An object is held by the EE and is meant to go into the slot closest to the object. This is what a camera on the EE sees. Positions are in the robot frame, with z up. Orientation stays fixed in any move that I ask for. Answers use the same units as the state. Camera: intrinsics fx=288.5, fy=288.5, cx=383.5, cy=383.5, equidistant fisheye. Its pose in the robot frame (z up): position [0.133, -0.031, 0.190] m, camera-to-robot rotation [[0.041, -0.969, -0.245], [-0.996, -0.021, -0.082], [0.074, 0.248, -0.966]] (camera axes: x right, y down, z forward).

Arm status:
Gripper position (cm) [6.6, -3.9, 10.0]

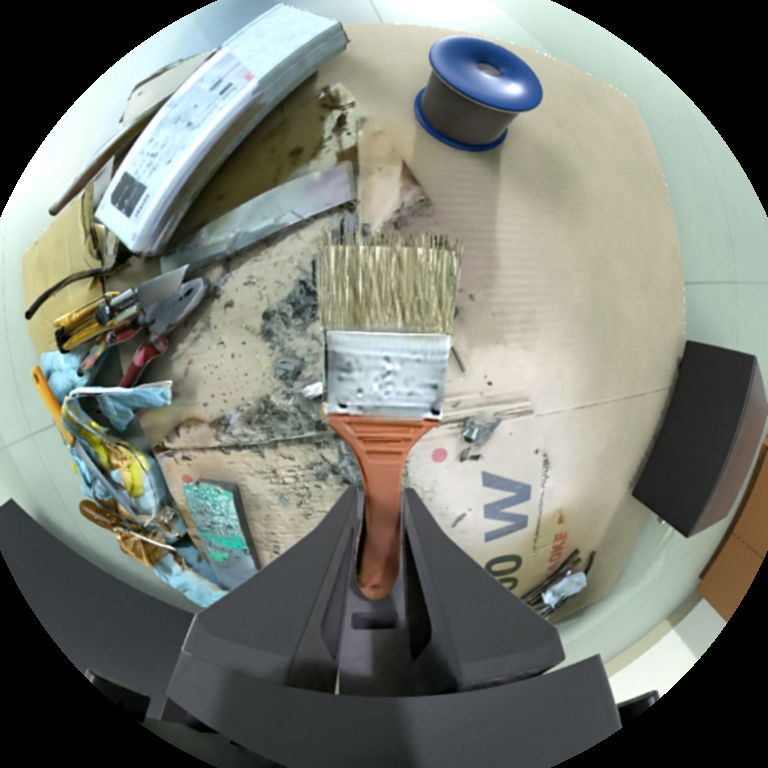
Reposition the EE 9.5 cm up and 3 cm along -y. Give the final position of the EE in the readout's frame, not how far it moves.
[6.6, -6.9, 19.5]

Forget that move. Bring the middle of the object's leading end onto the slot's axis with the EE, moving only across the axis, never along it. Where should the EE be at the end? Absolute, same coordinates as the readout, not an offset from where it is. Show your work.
Now at [6.6, -3.9, 10.0]
Move by [0.0, 0.1, 1.2]
x: 6.6 + 0.0 = 6.6
y: -3.9 + 0.1 = -3.8
z: 10.0 + 1.2 = 11.2
Answer: [6.6, -3.8, 11.2]
